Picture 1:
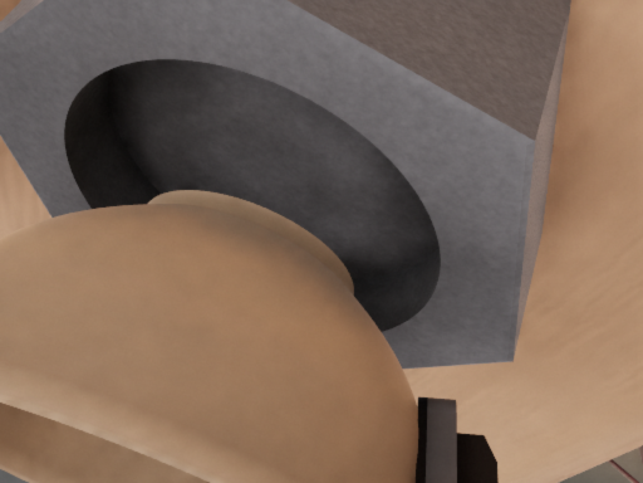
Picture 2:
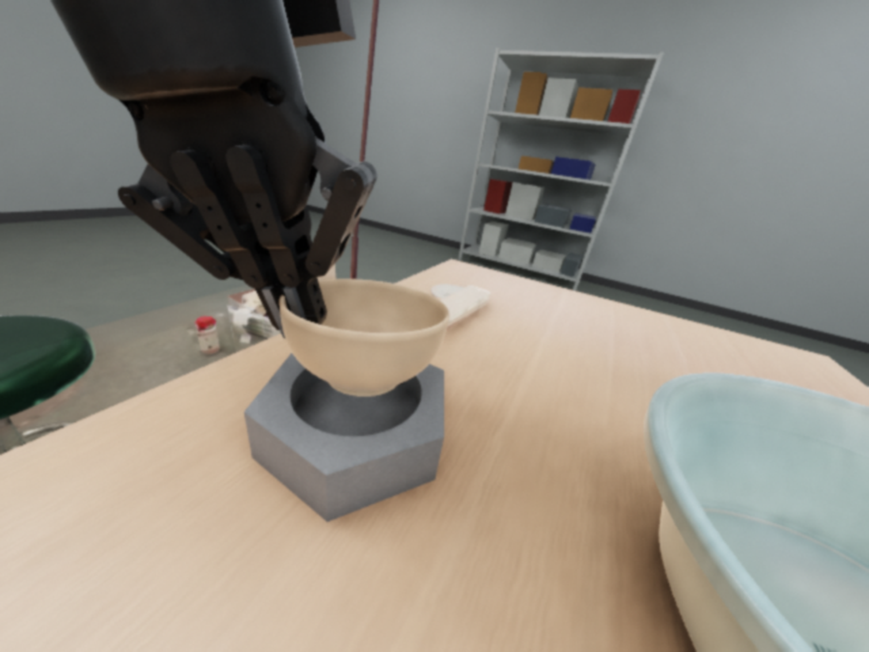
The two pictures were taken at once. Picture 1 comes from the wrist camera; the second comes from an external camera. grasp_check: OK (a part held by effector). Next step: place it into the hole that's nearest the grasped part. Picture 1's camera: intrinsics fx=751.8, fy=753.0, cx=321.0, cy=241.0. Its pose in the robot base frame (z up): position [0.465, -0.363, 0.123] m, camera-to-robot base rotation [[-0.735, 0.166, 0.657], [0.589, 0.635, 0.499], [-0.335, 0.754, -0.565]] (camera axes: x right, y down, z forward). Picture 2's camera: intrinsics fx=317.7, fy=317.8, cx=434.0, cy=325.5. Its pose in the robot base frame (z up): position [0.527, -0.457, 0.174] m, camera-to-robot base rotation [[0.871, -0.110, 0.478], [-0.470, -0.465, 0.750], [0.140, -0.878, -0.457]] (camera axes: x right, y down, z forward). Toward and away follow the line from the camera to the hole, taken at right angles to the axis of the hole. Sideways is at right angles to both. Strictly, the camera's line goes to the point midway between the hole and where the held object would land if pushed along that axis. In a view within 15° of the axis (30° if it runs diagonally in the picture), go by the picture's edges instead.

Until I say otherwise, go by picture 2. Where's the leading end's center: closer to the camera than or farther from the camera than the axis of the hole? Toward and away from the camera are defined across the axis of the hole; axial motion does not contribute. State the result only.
Farther
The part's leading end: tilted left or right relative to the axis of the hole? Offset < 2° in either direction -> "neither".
neither
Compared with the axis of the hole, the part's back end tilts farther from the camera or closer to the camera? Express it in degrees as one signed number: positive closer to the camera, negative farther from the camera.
-5.8
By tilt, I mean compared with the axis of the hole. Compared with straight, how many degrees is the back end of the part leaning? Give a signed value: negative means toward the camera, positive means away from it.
+5.8°
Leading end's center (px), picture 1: (247, 260)
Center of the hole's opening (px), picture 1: (245, 222)
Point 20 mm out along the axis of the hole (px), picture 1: (204, 299)
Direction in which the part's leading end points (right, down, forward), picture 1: [0.32, -0.82, 0.48]
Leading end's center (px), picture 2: (364, 375)
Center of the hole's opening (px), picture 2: (359, 387)
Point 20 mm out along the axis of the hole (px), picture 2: (360, 361)
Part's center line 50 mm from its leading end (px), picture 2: (369, 305)
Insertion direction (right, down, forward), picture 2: [-0.14, 0.88, 0.46]
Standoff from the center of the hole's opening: 3 mm
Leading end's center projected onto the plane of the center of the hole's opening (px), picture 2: (363, 378)
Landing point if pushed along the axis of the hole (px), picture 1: (251, 251)
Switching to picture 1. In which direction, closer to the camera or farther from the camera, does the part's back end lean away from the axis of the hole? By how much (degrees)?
Farther, 5.3°
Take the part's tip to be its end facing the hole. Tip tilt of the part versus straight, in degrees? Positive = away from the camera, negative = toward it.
-5.3°
